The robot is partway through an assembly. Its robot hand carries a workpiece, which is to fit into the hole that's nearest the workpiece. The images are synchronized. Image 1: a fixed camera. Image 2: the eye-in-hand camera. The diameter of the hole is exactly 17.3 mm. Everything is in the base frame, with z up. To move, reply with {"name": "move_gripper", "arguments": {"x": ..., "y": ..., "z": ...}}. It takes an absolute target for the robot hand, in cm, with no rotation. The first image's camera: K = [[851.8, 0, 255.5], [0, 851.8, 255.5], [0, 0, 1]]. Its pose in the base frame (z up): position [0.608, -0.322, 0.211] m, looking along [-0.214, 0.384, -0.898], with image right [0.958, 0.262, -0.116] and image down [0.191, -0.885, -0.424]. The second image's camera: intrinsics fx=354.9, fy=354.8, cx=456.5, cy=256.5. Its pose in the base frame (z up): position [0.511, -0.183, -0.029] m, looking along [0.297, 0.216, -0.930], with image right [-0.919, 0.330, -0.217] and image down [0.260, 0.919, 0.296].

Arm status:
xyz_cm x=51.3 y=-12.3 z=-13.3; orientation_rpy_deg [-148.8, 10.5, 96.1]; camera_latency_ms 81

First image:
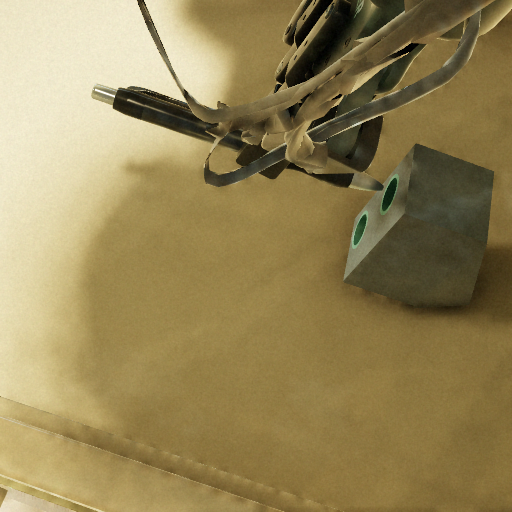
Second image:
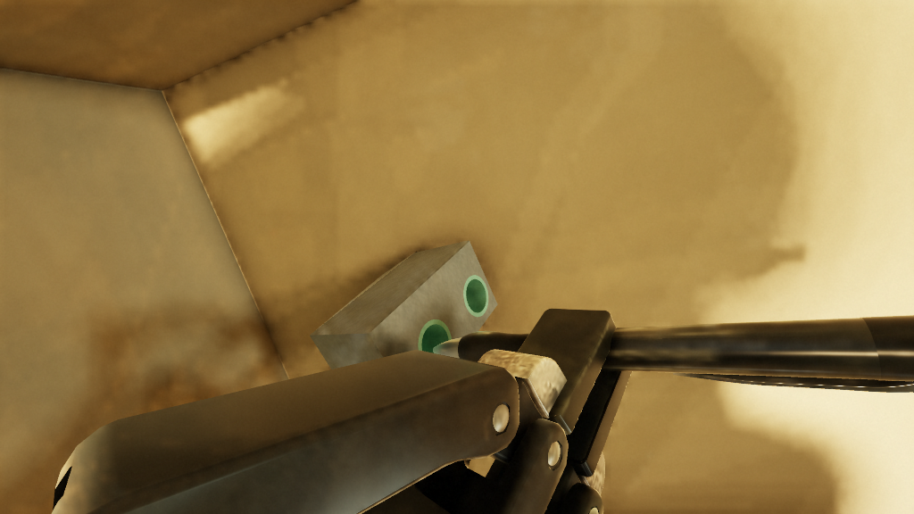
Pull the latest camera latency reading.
81 ms
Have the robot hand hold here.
{"name": "move_gripper", "arguments": {"x": 51.3, "y": -12.3, "z": -13.3}}
